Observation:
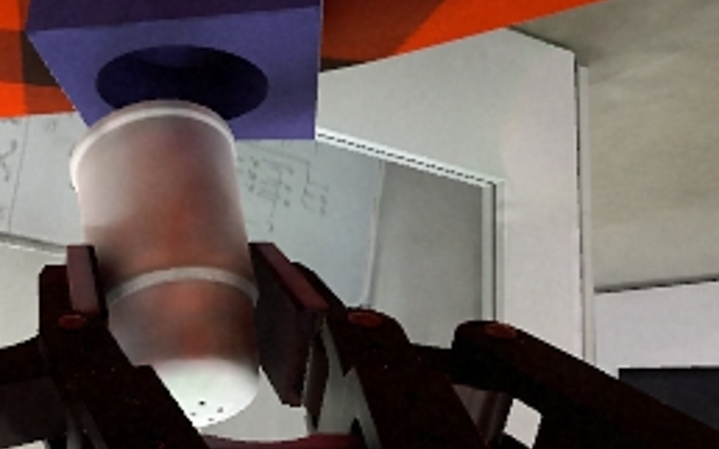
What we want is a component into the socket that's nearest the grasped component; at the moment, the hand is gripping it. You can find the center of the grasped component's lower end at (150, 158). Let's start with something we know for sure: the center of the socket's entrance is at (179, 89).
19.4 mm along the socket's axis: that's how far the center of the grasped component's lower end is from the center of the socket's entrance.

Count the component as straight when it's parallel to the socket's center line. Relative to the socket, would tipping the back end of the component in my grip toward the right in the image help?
No

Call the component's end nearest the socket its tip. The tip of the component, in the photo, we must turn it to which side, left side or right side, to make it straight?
right

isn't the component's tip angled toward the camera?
no

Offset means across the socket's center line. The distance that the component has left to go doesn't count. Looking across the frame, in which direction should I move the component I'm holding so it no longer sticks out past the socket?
To the right.

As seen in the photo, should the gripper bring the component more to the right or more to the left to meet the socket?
It should bring it more to the right.

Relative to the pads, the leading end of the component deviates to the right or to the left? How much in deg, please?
left, 1 degree
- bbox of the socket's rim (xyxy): [95, 45, 268, 124]
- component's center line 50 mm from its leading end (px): (177, 319)
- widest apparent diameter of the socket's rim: 174 px
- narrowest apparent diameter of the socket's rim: 80 px
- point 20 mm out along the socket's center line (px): (171, 158)
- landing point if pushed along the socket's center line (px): (158, 92)
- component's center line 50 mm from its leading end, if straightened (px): (129, 341)
